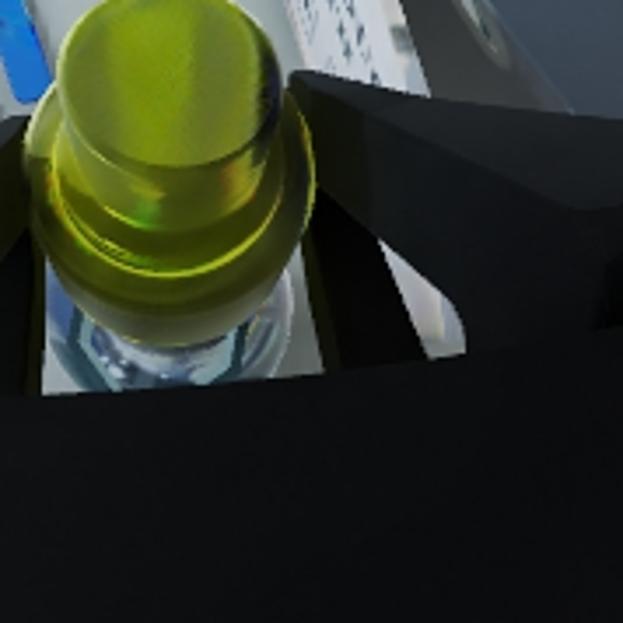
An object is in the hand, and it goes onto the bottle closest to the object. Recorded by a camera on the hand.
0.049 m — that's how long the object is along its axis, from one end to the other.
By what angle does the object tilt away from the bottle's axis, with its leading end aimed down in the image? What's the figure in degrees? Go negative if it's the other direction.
+6
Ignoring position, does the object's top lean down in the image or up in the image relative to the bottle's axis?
Up
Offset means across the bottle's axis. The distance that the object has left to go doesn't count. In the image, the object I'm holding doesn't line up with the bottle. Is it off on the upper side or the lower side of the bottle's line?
upper
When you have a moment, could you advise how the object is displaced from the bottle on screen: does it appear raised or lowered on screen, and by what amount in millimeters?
Raised, 11 mm
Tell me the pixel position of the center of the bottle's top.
[160, 325]
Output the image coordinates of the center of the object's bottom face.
[166, 224]
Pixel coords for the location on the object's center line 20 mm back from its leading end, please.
[167, 179]
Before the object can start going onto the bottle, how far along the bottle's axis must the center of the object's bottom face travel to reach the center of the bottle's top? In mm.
Can't tell exactly from nearly end-on: probably 8 to 23 mm. A look from the side would help.
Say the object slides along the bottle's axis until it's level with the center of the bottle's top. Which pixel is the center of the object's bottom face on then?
[166, 237]
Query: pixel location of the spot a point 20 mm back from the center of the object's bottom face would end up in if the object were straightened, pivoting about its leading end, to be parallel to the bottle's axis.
[167, 200]
